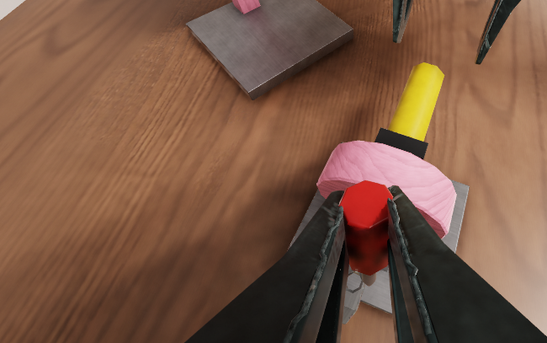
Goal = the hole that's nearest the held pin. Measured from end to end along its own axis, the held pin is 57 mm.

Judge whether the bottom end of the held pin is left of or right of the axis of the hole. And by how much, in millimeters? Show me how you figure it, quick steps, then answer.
Leading end at (369, 283), hole at (352, 280)
Gap along the axis ≈ 15.4 mm
Pushed straight in, it lands at (369, 285)
Its miss has a component of 16.8 px right
Scale that way ≈ 2.26 px/mm
Offset = 16.8 / 2.26 = 7.4 mm
So: Right, 7.4 mm
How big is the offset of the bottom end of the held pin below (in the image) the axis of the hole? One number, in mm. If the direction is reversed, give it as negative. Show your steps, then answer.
Leading end at (369, 283), hole at (352, 280)
Gap along the axis ≈ 15.4 mm
Pushed straight in, it lands at (369, 285)
Its miss has a component of 5.5 px down in the image
Scale that way ≈ 2.6 px/mm
Offset = 5.5 / 2.6 = 2.1 mm
So: 2.1
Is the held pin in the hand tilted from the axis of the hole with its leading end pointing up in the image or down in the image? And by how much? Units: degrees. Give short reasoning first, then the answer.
Leading end at (369, 283)
50 mm back along its center line: (367, 215)
If it were straight, that would be at (367, 267)
The difference has a component of 53.5 px up in the image
At about 3.89 px/mm, that's 53.5 / 3.89 = 13.8 mm
Its top leans asin(13.8 / 50) = 16° that way, so its leading end points down in the image
So: Down, 16°
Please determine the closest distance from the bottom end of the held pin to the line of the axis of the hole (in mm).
7.7 mm
